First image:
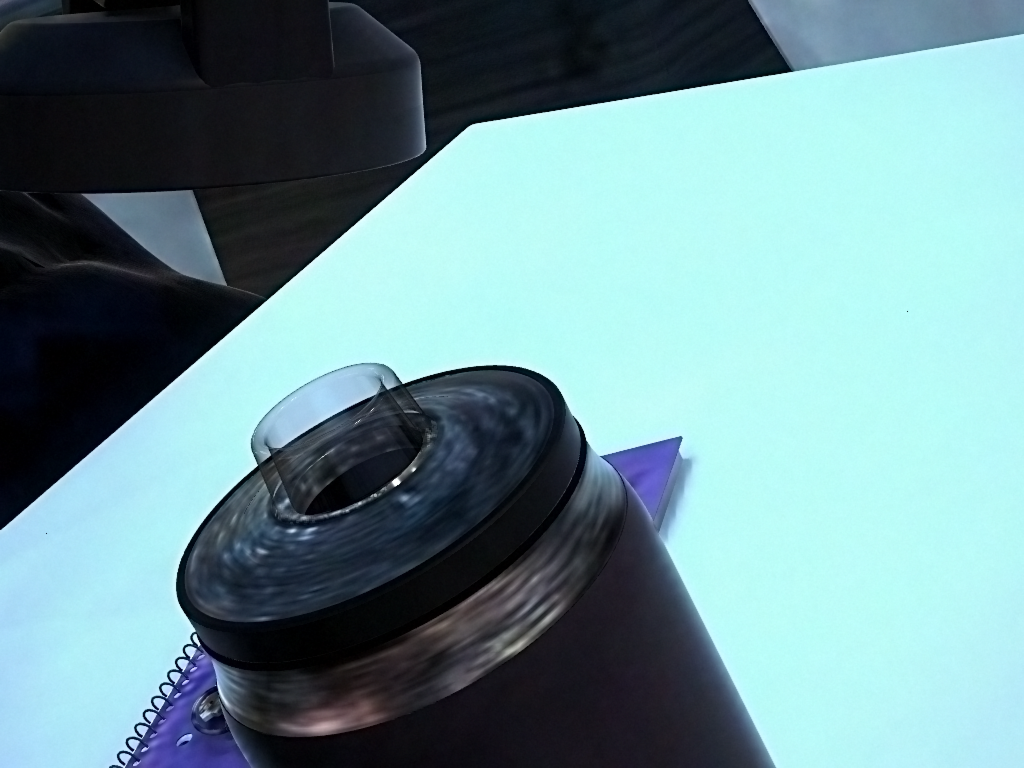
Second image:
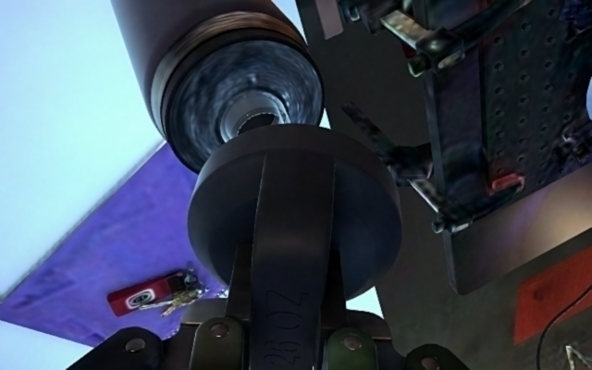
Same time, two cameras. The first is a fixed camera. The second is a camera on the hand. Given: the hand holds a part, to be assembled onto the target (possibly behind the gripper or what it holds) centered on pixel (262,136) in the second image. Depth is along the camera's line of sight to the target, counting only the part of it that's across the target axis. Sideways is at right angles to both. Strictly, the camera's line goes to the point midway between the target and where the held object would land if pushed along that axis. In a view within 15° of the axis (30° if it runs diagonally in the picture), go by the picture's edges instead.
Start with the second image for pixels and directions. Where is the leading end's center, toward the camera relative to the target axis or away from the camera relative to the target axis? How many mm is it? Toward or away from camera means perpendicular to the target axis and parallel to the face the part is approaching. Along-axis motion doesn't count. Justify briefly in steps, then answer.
The second image: leading end at (296, 210), target at (262, 136)
The first image: leading end at (197, 161), target at (320, 406)
Let g be the gap along the axis, d the offset away from the second image's camera, and s the offset to the right in the second image
s ≈ -3.2 mm
In the second image it looks 29.6 mm out along the axis: 0.62 g + 0.79 d + 0.01 s = 29.6
In the first image it looks 45.1 mm out along the axis: 0.93 g + 0.28 d - 0.24 s = 45.1
Solving: g = 47.6 mm, d = 0.1 mm
Answer: away, 0.1 mm

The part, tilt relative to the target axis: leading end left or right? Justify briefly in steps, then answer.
Leading end at (296, 210)
50 mm back along its center line: (285, 320)
If it were straight, that would be at (357, 314)
The difference has a component of 64.3 px left
At about 3.34 px/mm, that's 64.3 / 3.34 = 19.3 mm
Its tail end leans asin(19.3 / 50) = 23° that way, so its leading end points right
Answer: right

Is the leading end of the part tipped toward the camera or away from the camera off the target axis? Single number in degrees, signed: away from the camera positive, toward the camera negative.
12
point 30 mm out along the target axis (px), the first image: (238, 261)
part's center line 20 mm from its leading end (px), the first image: (187, 38)
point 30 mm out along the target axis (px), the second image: (286, 177)
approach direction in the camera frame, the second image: [-0.37, -0.60, 0.71]
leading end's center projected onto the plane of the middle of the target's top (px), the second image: (256, 140)
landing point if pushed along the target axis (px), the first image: (329, 395)

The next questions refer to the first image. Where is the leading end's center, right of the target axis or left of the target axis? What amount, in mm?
right, 2.2 mm

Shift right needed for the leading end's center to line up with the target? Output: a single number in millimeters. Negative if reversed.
-2.2
